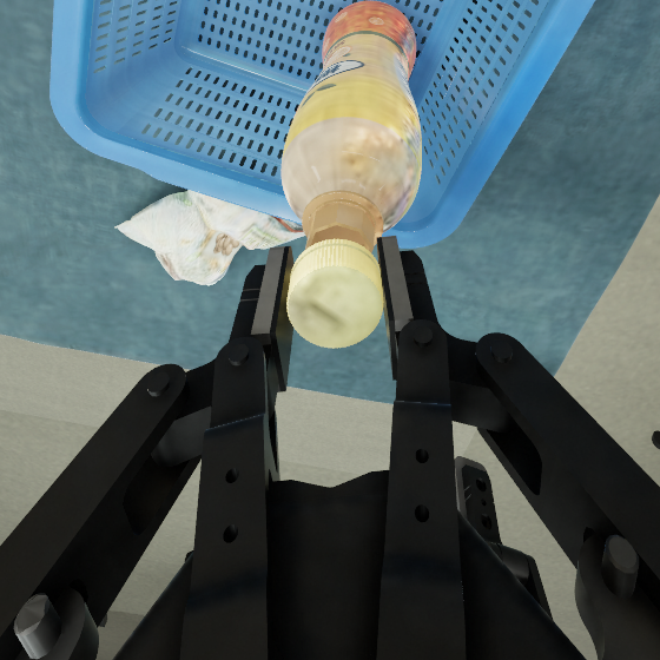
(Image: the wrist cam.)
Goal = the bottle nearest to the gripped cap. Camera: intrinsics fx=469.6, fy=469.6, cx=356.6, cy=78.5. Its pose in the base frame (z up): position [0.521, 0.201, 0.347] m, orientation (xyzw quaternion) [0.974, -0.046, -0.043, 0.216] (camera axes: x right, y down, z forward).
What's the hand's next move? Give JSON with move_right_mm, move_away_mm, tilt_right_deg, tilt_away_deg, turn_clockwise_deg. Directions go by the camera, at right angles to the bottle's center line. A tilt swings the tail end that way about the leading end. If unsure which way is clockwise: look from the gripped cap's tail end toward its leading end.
{"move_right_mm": -0.4, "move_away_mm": 1.8, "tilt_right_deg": -4, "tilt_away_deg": 14, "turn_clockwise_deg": 0}
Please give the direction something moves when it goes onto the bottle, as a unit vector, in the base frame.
[0.00, 0.00, -1.00]
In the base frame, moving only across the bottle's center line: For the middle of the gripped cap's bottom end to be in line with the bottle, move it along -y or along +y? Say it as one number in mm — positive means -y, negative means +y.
1.7
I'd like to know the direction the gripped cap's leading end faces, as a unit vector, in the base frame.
[-0.12, -0.23, -0.97]
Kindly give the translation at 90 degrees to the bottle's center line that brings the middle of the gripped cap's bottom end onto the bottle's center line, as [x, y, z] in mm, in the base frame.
[-0.8, -1.7, 0.0]
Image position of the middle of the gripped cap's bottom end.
[336, 280]
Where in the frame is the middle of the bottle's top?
[339, 248]
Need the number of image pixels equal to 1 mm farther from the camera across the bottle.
2.0
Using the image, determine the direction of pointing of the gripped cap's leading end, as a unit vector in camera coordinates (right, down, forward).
[-0.04, -0.20, 0.98]
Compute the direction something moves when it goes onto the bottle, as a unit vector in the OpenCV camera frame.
[0.06, -0.43, 0.90]
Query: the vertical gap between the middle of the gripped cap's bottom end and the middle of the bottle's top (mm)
15.5
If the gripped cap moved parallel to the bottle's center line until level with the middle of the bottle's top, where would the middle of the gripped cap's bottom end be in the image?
[340, 245]
